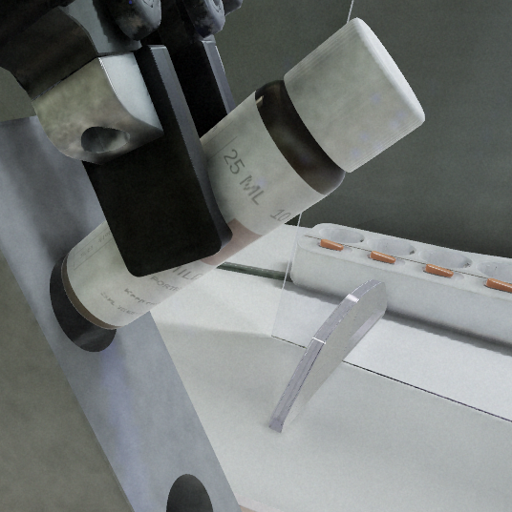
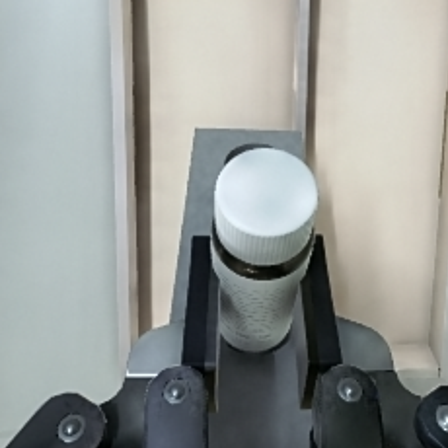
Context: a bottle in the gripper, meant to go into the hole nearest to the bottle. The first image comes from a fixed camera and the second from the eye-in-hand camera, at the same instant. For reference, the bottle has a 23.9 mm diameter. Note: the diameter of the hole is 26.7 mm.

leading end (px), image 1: [94, 291]
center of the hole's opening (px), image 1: [85, 302]
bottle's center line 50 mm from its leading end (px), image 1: [254, 171]
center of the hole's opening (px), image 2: [255, 316]
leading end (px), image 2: [253, 315]
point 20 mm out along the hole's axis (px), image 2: [258, 280]
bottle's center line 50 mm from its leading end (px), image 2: [261, 248]
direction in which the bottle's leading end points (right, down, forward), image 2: [-0.07, 0.57, 0.82]
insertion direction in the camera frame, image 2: [-0.06, 0.74, 0.67]
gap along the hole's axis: 0.4 cm
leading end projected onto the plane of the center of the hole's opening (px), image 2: [253, 322]
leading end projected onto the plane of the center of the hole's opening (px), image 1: [83, 295]
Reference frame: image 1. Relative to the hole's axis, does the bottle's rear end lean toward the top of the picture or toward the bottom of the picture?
up
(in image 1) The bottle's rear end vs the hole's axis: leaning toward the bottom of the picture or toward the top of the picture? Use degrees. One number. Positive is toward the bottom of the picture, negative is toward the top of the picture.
-13
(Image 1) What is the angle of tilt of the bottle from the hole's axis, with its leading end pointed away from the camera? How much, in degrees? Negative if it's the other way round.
2
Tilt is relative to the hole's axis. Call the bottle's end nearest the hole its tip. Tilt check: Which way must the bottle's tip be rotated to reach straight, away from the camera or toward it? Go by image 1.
The tip must be rotated 2° toward the camera.
